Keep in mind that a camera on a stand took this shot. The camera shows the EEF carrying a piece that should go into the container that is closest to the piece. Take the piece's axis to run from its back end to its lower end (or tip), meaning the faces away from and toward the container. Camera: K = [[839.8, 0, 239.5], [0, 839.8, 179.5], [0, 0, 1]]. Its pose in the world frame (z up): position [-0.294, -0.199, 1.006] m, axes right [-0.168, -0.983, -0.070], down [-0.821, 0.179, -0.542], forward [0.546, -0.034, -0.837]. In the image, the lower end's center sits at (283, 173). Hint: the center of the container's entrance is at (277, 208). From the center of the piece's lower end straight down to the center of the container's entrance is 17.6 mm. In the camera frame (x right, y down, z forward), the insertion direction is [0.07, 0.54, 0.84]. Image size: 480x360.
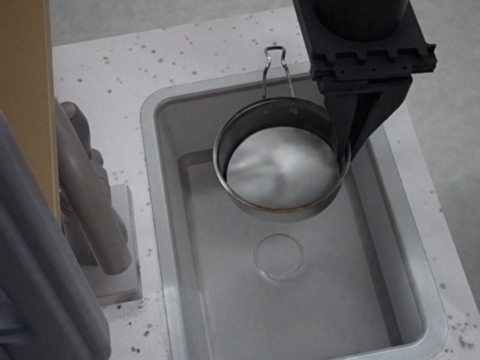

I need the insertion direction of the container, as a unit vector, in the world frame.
[0.00, 0.00, -1.00]
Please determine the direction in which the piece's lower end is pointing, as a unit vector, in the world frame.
[0.03, -0.01, -1.00]
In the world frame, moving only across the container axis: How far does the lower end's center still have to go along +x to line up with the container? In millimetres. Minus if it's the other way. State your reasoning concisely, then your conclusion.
Move right ≈ -5.2 mm, along [-0.15, -0.99, 0.00]
Move to the far side ≈ -19.5 mm, along [0.99, -0.15, 0.00]
x: -5.2 × -0.15 + -19.5 × 0.99 = -18.5 mm
Answer: -18.5
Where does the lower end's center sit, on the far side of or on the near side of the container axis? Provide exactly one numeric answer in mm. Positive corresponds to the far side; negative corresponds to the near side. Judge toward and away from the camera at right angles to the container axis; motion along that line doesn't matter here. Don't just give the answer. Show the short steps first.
Lower end at (283, 173), container at (277, 208)
Gap along the axis ≈ 17.6 mm
Pushed straight in, it lands at (283, 186)
Its miss has a component of 22.3 px to the far side
Scale that way ≈ 1.14 px/mm
Offset = 22.3 / 1.14 = 19.6 mm
Answer: 19.6
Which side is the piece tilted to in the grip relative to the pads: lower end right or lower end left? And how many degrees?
11 degrees right
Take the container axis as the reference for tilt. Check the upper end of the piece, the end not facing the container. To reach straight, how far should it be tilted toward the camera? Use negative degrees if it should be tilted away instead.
-2°
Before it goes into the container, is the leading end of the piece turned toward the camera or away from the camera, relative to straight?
away
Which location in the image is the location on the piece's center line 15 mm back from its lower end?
(282, 162)
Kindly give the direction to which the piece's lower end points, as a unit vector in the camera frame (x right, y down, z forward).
[0.08, 0.52, 0.85]
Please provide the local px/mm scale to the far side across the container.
1.2
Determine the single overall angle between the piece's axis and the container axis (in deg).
2
